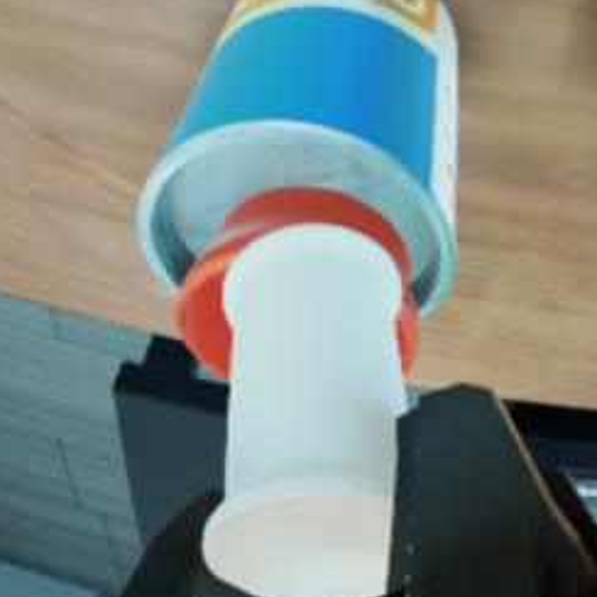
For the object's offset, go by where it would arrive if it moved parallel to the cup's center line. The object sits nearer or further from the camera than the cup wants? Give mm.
Nearer, 21.4 mm.

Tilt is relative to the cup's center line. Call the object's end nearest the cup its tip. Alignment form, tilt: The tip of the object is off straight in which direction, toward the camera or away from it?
The tip is off straight by 9° away from the camera.

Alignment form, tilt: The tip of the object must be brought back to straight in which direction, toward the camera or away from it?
The tip must be brought back 9° toward the camera.

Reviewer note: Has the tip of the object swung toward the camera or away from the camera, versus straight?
The tip has swung 9° away from the camera.

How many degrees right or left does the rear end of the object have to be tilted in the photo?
10° left.

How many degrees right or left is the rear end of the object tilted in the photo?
10° right.

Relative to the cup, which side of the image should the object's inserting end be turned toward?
Right

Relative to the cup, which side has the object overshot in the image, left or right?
Right

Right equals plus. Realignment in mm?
-1.2 mm
